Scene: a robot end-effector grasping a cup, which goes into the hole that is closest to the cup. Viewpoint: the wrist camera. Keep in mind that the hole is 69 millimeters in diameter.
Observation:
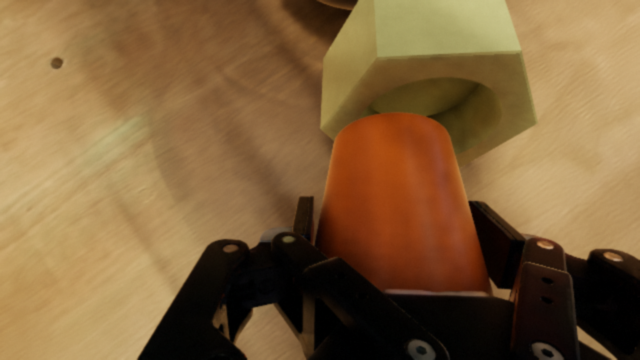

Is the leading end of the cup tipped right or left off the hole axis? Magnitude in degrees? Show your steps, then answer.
Leading end at (389, 139)
50 mm back along its center line: (393, 237)
If it were straight, that would be at (396, 234)
The difference has a component of 4.4 px left
At about 2.28 px/mm, that's 4.4 / 2.28 = 1.9 mm
Its back end leans asin(1.9 / 50) = 2° that way, so its leading end points right
So: 2° right

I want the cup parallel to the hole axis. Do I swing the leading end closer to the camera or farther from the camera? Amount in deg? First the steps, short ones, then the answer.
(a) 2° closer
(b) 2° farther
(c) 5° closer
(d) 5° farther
If it were straight, the cup would be seen about 56° from end-on
It's seen about 61° from end-on
Its back end leans 61 - 56 = 5° farther from the camera, so its leading end points closer to the camera
So: d
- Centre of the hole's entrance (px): (425, 127)
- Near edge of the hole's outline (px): (424, 79)
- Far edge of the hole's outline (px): (426, 161)
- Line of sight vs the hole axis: 55°
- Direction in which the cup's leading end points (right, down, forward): [0.05, -0.93, 0.37]
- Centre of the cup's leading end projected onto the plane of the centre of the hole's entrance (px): (389, 130)
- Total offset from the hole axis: 18.2 mm
